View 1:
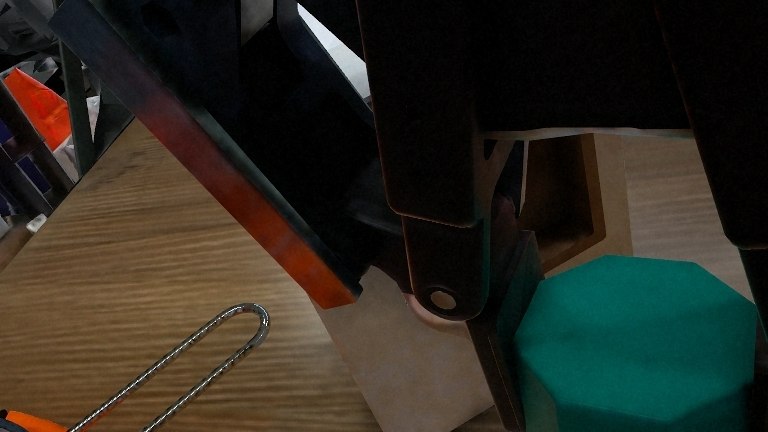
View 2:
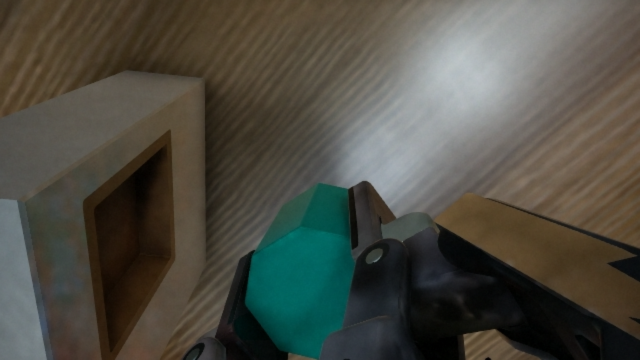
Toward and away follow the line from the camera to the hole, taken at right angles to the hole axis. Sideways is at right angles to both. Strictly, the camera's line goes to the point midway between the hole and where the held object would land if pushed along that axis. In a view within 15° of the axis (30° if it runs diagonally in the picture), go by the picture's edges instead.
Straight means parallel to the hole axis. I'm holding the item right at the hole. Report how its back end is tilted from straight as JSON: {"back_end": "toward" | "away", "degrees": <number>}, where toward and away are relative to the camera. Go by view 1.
{"back_end": "toward", "degrees": 7}

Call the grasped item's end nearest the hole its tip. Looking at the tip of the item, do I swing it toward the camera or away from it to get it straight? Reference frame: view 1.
Toward

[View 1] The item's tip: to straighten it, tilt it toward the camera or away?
Toward, by 7°.

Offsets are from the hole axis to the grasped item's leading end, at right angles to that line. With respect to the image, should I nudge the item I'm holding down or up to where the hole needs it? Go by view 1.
up

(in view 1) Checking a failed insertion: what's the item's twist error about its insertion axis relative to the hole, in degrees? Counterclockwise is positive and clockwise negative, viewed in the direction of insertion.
-6°

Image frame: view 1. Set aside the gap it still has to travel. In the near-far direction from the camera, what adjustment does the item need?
Move it nearer the camera.

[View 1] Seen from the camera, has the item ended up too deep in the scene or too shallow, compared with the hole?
Too deep
